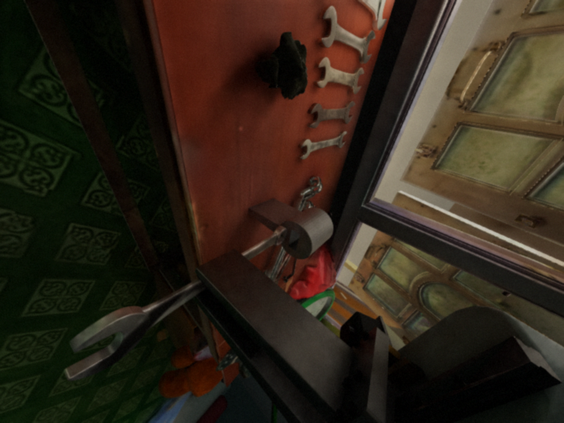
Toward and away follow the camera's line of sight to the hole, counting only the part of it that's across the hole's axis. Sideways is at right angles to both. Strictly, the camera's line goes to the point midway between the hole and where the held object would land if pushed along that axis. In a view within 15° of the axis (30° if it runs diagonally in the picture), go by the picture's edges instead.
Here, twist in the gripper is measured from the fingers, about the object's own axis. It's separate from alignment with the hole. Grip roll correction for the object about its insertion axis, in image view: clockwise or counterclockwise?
clockwise

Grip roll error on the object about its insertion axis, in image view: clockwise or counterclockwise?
counterclockwise

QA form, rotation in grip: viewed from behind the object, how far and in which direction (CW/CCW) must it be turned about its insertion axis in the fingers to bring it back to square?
8° CW

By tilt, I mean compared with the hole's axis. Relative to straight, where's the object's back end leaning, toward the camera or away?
It's leaning toward the camera.

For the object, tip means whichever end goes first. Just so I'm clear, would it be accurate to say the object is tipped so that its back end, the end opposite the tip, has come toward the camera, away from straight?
Yes

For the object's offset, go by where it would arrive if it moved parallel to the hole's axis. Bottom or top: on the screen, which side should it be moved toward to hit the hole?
bottom

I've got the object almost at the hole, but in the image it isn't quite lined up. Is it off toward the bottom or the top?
top

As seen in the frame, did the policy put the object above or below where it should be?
Above
